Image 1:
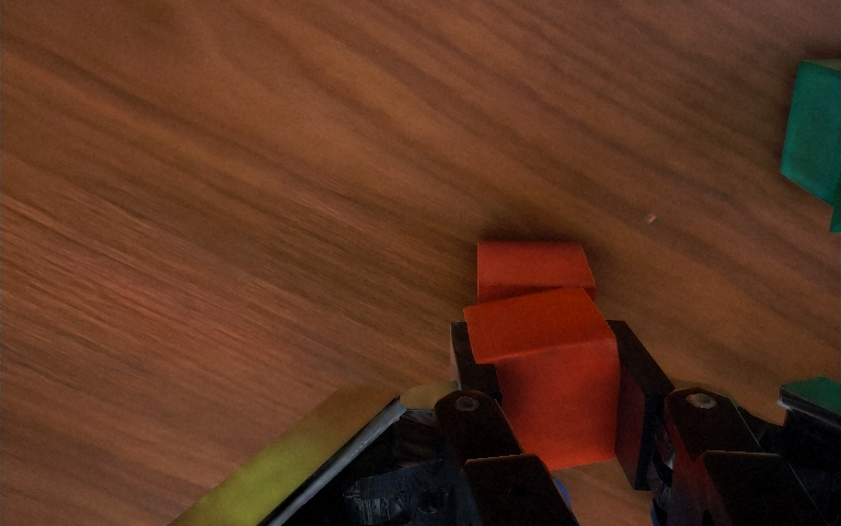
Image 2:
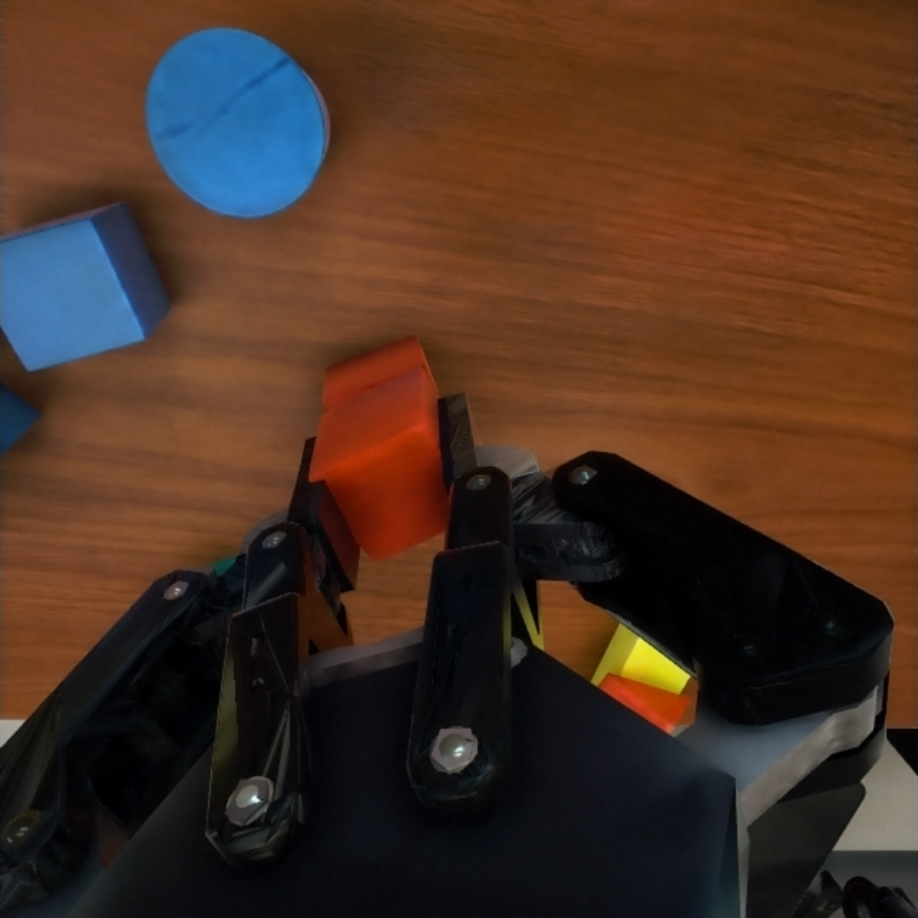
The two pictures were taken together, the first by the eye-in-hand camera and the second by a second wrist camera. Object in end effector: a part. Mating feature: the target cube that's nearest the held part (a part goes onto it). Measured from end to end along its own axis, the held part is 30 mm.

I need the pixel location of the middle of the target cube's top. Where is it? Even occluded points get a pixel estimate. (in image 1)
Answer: (534, 338)
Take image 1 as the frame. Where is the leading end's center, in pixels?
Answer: (529, 347)
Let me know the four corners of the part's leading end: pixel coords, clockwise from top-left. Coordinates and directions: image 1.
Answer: (462, 306), (580, 283), (594, 387), (481, 408)
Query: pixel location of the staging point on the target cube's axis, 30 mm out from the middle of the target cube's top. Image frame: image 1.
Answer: (544, 406)
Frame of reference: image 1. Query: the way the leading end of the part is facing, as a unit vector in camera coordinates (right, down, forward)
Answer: [-0.02, -0.31, 0.95]
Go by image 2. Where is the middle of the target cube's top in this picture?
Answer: (394, 432)
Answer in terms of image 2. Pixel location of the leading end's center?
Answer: (398, 431)
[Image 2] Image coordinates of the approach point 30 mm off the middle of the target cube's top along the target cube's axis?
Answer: (403, 486)
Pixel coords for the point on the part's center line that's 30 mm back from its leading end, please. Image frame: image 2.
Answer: (398, 499)
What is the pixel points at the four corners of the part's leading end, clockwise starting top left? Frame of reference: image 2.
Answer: (320, 414), (420, 362), (472, 448), (378, 493)
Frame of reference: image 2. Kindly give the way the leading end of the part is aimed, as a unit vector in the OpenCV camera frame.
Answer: [-0.08, -0.54, 0.84]
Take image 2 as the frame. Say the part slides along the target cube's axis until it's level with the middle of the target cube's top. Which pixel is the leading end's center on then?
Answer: (397, 427)
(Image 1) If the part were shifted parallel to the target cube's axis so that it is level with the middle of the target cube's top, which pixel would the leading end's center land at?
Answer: (529, 342)
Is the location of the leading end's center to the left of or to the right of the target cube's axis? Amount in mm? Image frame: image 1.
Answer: left, 1.4 mm
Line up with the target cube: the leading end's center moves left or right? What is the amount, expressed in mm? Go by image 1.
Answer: right, 1.4 mm
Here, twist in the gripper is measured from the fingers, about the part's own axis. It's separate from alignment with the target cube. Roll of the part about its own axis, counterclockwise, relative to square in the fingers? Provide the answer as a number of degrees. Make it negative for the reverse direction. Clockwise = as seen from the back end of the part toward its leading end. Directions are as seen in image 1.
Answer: 11
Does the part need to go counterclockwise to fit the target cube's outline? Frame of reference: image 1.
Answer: No
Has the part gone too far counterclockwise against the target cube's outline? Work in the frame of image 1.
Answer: Yes
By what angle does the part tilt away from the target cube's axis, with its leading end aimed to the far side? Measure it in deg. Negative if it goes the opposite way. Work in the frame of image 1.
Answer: 3
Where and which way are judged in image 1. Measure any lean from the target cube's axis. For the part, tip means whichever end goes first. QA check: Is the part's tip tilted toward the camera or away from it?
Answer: The tip is tilted 3° away from the camera.
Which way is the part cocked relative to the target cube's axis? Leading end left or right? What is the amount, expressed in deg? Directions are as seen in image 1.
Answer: left, 7 degrees
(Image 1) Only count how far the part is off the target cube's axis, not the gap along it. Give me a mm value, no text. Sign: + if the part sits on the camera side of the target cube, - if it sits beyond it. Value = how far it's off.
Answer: -0.8
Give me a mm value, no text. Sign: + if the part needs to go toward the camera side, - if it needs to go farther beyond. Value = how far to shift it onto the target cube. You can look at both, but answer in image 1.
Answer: 0.8
